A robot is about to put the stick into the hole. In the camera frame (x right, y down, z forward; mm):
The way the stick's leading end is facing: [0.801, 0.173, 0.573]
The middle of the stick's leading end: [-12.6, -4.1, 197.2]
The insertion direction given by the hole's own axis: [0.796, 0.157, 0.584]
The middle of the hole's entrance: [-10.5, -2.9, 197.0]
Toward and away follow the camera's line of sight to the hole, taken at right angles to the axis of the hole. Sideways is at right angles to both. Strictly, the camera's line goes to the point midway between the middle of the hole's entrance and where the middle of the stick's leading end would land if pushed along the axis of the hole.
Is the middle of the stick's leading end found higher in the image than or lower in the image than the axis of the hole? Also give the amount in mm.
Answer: 0.8 mm higher
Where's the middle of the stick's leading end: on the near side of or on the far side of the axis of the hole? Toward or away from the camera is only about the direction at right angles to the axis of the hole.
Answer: Far side
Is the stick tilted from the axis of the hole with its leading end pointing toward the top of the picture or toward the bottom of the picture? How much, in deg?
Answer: 1 deg down
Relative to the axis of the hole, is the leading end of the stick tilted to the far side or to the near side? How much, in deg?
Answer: 1 deg to the near side
